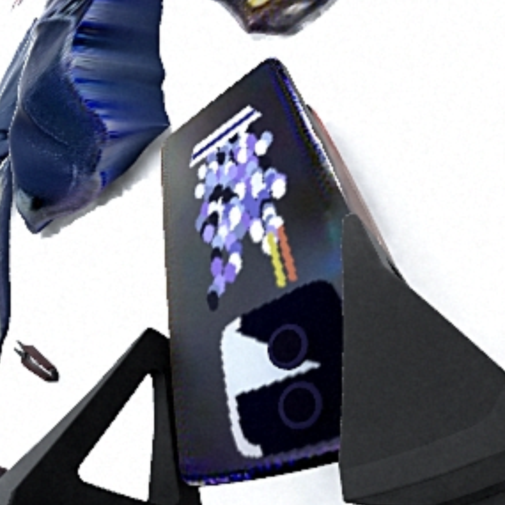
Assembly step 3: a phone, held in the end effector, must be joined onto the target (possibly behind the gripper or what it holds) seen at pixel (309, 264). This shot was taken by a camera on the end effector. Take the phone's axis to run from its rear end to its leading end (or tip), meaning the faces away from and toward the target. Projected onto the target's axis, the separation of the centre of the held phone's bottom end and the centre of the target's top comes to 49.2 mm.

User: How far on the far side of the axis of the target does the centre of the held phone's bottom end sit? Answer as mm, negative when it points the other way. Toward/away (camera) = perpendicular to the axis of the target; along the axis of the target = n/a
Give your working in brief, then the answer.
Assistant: Leading end at [254, 239], target at [309, 264]
Gap along the axis ≈ 49.2 mm
Pushed straight on, it lands at [311, 257]
Its miss has a component of 0.4 px closer to the camera
Scale that way ≈ 1.91 px/mm
Offset = 0.4 / 1.91 = 0.2 mm
So: -0.2

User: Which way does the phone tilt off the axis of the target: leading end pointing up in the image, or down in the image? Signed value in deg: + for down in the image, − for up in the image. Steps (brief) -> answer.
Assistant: Leading end at [254, 239]
10 mm back along its center line: [237, 228]
If it were straight, that would be at [238, 233]
The difference has a component of 5.1 px up in the image
At about 2.9 px/mm, that's 5.1 / 2.9 = 1.8 mm
Its rear end leans asin(1.8 / 10) = 10° that way, so its leading end points down in the image
So: 10

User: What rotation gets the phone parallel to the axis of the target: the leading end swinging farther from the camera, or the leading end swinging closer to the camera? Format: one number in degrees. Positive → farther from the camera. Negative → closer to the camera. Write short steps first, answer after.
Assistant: Leading end at [254, 239]
10 mm back along its center line: [237, 228]
If it were straight, that would be at [238, 233]
The difference has a component of 3.4 px farther from the camera
At about 2.31 px/mm, that's 3.4 / 2.31 = 1.5 mm
Its rear end leans asin(1.5 / 10) = 9° that way, so its leading end points closer to the camera
So: 9

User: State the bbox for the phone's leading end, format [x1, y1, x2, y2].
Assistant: [171, 62, 436, 487]

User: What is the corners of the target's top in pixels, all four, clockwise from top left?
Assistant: [209, 167], [305, 97], [447, 401], [300, 450]

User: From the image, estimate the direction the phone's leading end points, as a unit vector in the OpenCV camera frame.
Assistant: [0.66, 0.46, 0.59]

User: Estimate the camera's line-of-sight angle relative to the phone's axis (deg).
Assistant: 45

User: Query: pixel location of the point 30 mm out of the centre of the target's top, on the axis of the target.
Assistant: [277, 255]

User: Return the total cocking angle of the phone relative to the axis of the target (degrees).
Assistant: 13
